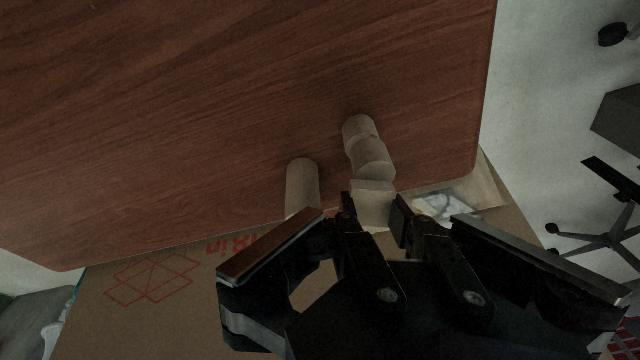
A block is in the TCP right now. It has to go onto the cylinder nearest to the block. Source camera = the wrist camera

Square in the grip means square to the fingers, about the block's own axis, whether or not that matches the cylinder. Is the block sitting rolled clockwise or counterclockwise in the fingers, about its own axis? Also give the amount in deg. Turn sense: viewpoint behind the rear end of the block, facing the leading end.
1.6° clockwise
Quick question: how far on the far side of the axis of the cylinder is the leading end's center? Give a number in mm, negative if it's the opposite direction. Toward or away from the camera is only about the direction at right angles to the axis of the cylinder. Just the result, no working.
+11
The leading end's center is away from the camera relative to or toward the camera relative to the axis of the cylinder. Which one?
Away
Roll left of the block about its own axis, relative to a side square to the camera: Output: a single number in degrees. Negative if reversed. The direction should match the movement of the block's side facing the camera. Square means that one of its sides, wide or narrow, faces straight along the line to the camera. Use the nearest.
-21.7
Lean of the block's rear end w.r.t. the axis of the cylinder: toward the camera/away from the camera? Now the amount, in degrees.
15.1° toward
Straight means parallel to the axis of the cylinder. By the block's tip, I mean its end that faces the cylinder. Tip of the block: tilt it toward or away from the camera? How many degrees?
Toward, 15.1°
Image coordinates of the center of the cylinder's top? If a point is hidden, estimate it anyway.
[375, 177]
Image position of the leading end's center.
[367, 197]
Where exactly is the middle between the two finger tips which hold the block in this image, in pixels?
[367, 204]
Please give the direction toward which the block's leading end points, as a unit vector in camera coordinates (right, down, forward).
[0.03, -0.46, 0.89]
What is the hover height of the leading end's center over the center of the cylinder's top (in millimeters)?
7
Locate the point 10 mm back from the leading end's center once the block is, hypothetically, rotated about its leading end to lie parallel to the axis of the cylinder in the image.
[370, 208]
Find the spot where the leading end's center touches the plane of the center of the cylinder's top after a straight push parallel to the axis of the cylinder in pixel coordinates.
[365, 190]
